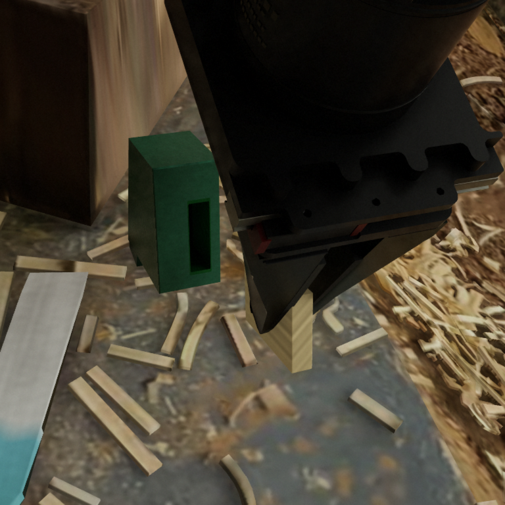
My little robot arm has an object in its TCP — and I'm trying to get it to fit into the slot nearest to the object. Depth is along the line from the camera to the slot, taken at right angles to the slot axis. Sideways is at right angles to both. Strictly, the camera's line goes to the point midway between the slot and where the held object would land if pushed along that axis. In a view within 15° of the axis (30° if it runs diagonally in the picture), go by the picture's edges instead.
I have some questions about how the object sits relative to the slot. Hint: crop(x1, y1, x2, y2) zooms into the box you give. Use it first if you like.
crop(120, 120, 360, 360)
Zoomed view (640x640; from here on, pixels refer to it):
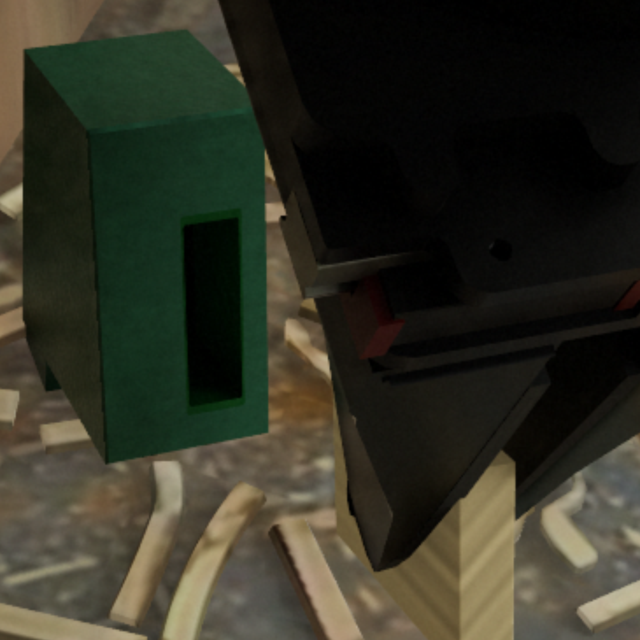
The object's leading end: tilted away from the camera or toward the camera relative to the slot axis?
Away
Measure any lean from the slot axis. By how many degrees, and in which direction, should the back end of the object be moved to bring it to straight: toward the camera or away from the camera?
4°, away from the camera
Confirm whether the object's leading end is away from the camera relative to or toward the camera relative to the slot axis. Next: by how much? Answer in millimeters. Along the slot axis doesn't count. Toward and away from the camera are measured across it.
Away, 18.3 mm
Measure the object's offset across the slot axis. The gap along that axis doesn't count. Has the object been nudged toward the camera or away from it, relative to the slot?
Away from it
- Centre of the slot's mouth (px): [213, 313]
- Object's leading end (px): [358, 438]
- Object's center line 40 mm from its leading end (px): [473, 557]
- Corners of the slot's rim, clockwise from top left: [182, 225], [238, 216], [242, 397], [189, 407]
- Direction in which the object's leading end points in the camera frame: [-0.38, -0.36, 0.86]
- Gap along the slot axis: 22.9 mm
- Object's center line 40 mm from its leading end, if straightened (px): [473, 580]
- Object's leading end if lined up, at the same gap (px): [264, 381]
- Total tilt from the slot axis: 5 deg
